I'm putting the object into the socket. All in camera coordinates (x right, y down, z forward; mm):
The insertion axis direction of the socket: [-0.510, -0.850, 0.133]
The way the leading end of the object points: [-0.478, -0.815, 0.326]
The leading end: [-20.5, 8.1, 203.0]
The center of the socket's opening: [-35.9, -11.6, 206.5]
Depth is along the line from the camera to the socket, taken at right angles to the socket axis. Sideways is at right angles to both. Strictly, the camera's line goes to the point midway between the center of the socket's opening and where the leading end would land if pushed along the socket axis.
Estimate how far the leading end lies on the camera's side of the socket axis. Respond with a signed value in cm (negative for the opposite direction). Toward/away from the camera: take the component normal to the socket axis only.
0.05
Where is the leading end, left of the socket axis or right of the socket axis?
right
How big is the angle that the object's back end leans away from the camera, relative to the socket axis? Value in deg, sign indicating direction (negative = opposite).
-11
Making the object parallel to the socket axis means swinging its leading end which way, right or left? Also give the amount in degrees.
left, 2 degrees
